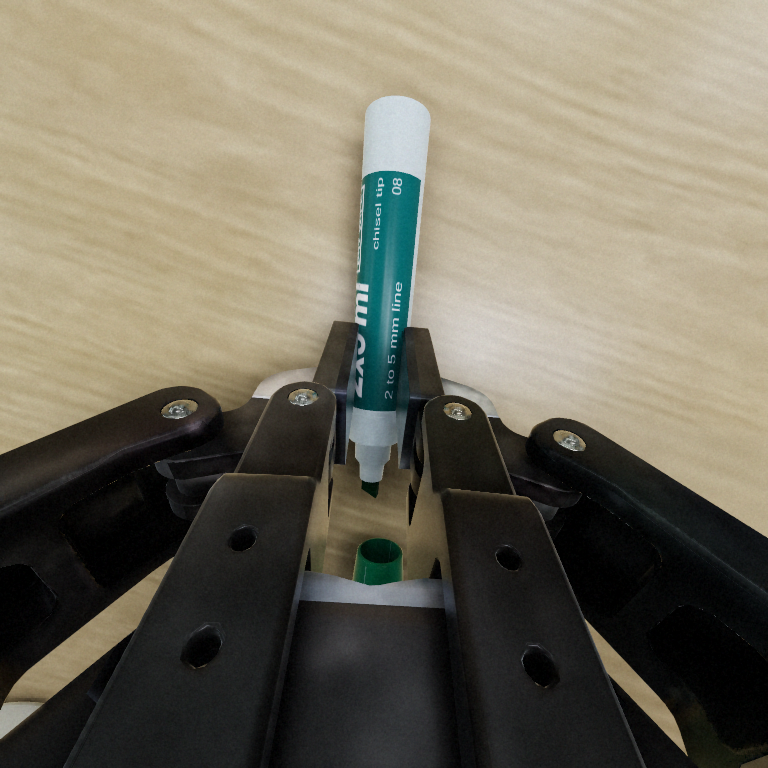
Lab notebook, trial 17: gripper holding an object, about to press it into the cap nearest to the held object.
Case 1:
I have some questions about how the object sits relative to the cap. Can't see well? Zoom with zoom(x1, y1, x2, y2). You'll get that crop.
zoom(250, 380, 490, 620)
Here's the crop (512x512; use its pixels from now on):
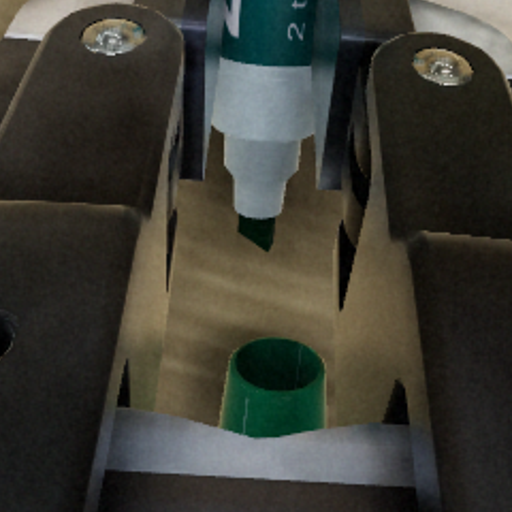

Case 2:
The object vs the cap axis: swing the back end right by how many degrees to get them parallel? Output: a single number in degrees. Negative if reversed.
0

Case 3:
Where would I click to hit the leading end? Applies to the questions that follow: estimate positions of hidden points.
(261, 246)

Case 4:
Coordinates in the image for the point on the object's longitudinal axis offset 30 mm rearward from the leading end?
(276, 55)

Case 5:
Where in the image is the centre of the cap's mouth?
(277, 363)

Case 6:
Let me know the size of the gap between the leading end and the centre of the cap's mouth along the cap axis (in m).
0.0207 m

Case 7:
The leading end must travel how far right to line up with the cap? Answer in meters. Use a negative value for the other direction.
0.0038

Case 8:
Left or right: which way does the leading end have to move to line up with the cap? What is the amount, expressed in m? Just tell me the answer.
Right, 0.0038 m

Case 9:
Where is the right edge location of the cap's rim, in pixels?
(319, 366)

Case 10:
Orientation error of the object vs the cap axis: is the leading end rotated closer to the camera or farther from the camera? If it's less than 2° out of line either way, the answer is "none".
none

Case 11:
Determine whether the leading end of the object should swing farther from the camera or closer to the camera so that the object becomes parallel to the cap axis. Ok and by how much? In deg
Closer, 1°

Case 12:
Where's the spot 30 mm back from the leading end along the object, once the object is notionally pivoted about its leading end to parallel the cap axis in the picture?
(274, 54)

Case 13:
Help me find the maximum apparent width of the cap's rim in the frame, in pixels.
84 px

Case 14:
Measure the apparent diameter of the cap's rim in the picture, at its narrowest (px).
52 px

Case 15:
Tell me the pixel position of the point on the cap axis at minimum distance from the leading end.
(286, 241)

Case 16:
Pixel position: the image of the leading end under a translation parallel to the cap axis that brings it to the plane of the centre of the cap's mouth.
(252, 371)

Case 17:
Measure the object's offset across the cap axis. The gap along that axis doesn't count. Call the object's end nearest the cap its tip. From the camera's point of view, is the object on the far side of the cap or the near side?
The near side
